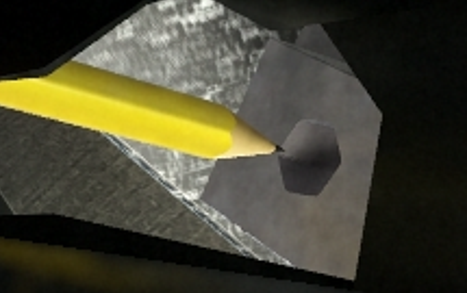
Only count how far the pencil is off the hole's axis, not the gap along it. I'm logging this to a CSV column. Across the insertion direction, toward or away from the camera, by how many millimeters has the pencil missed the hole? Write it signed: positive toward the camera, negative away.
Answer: -3.1

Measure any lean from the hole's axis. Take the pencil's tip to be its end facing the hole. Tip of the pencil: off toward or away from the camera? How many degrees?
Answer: Away, 7°

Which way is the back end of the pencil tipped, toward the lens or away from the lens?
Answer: Toward the lens
